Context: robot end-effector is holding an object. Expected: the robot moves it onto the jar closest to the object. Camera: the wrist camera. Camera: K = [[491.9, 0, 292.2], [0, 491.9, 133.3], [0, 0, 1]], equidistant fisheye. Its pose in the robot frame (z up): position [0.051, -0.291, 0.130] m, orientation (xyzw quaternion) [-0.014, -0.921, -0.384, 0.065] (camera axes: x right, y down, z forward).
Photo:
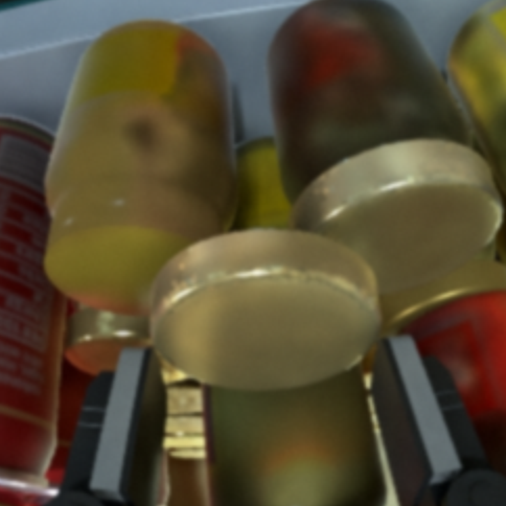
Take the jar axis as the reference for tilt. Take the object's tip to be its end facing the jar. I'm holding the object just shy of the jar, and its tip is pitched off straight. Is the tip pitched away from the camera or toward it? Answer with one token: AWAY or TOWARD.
AWAY
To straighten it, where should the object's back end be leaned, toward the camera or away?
It should be leaned away from the camera.
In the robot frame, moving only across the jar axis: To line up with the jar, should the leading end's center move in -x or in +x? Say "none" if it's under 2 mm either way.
+x
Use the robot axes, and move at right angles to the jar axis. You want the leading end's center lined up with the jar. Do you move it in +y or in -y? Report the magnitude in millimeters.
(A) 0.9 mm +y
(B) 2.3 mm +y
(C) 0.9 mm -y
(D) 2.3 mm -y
D
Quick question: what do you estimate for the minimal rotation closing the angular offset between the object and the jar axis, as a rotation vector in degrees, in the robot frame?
[-10, -3, 0]
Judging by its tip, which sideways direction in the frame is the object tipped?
Right
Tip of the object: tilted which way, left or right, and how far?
4° to the right
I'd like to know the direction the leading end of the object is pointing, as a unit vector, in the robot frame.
[-0.05, 0.17, -0.98]
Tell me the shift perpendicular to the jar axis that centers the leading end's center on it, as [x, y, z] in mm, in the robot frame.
[29.3, -2.3, 0.0]
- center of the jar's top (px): [135, 278]
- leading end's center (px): [264, 304]
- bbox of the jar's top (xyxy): [43, 225, 228, 316]
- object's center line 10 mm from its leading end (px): [266, 342]
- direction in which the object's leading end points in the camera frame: [-0.08, -0.57, 0.81]
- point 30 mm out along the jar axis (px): [132, 404]
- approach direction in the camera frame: [-0.13, -0.71, 0.70]
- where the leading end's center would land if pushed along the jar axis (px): [261, 275]
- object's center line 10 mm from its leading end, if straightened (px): [269, 345]
